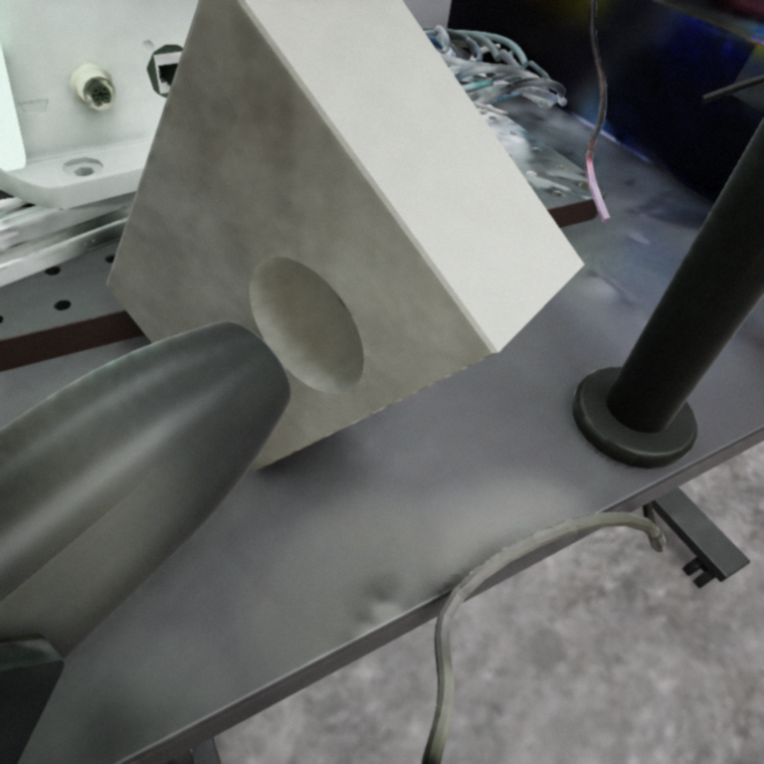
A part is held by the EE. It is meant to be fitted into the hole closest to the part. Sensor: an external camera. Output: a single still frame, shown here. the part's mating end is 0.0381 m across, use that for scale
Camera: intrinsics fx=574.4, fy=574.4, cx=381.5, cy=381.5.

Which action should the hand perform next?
Tilt the part's back end 4 degrees toward the top of the picture and 2 degrees nearer to the camera, pivoting on its leading end. Then guide it straight in.
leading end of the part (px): [254, 363]
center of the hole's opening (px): [303, 329]
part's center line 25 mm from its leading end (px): [170, 430]
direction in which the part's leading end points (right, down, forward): [0.59, -0.59, 0.55]
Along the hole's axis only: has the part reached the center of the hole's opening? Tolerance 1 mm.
no
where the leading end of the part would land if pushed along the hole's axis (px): [303, 329]
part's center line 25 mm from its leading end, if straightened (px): [166, 423]
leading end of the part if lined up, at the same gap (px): [255, 362]
